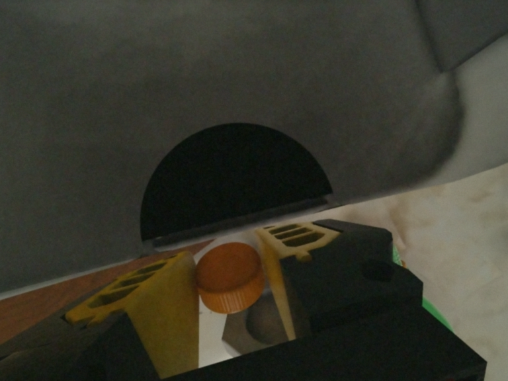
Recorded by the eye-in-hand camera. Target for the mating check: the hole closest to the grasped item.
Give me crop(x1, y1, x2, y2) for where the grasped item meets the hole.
crop(130, 191, 320, 381)
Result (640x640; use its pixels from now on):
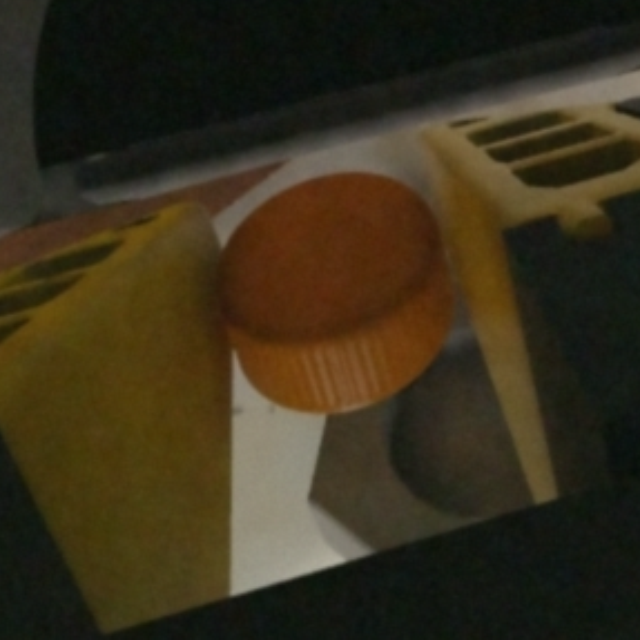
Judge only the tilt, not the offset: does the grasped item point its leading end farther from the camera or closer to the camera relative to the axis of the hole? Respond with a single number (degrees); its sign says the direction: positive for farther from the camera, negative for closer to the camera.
-4
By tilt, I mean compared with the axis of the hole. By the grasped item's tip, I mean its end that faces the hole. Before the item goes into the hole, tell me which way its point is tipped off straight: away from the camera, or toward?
Toward
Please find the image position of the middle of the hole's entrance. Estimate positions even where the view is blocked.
(478, 412)
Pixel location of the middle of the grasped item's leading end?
(346, 312)
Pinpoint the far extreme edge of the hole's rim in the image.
(452, 330)
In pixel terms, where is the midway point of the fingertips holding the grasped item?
(325, 209)
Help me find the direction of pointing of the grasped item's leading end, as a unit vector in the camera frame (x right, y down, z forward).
[0.18, 0.87, 0.46]
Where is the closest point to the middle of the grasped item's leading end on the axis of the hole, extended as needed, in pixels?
(450, 274)
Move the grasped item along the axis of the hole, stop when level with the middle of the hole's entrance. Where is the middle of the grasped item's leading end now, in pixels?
(389, 448)
